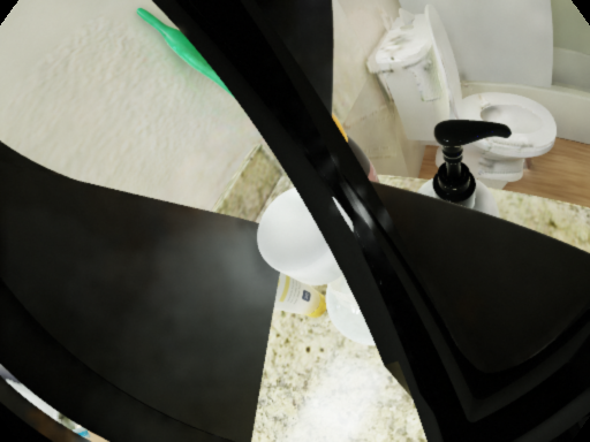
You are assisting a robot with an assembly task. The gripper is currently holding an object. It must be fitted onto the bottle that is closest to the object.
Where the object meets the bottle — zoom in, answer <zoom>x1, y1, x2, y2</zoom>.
<zoom>250, 180, 410, 340</zoom>
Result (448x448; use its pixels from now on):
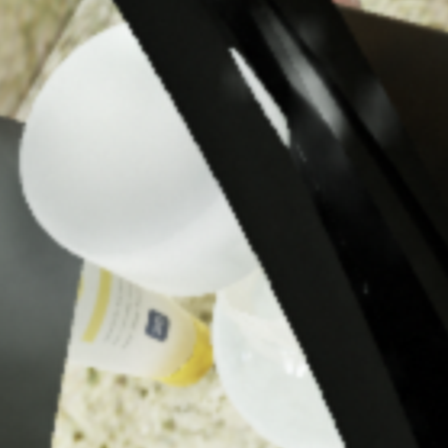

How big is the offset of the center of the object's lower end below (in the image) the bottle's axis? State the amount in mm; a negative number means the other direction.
0.5

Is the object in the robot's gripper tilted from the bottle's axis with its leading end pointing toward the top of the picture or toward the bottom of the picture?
up

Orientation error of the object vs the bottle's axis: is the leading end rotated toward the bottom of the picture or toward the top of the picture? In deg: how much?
6.6° up

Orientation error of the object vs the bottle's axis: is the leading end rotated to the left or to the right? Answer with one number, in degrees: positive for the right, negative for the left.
-2.3
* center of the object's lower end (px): (193, 185)
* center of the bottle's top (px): (272, 261)
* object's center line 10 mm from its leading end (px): (160, 157)
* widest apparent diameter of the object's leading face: 225 px
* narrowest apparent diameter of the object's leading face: 193 px
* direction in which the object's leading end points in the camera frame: [0.47, 0.41, 0.78]
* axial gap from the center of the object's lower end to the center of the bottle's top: 31.0 mm
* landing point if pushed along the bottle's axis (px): (275, 264)
